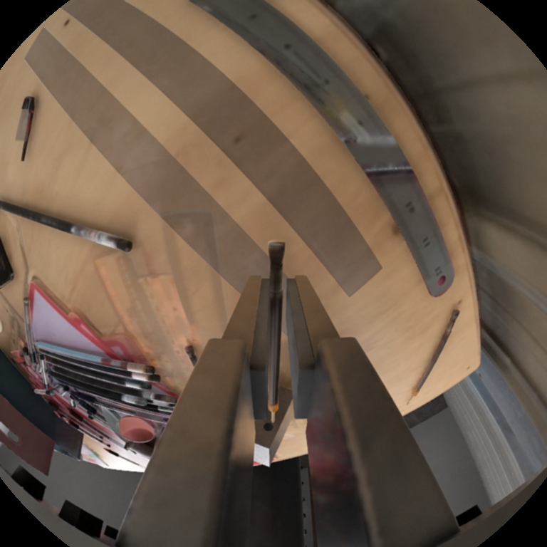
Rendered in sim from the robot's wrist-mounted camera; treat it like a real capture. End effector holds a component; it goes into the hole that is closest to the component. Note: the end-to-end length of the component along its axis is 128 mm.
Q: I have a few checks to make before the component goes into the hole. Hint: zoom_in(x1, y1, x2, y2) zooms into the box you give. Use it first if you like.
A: zoom_in(250, 390, 350, 490)
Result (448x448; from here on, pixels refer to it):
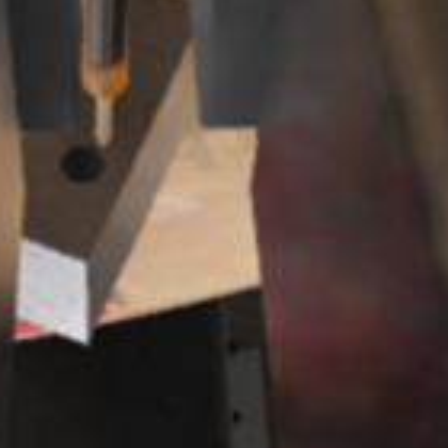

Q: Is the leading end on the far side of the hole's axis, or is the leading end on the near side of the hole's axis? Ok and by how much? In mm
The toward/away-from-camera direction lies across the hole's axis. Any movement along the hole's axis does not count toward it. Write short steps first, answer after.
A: Leading end at (103, 143), hole at (82, 164)
Gap along the axis ≈ 1.7 mm
Pushed straight in, it lands at (103, 148)
Its miss has a component of 16.3 px to the far side
Scale that way ≈ 5.45 px/mm
Offset = 16.3 / 5.45 = 3.0 mm
So: 3.0 mm to the far side

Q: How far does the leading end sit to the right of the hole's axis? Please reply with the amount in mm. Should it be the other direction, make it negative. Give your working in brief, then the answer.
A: Leading end at (103, 143), hole at (82, 164)
Gap along the axis ≈ 1.7 mm
Pushed straight in, it lands at (103, 148)
Its miss has a component of 20.0 px right
Scale that way ≈ 6.49 px/mm
Offset = 20.0 / 6.49 = 3.1 mm
So: 3.1
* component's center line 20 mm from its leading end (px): (104, 83)
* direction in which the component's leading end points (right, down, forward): [-0.01, 0.89, 0.46]
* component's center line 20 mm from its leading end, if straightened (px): (104, 83)
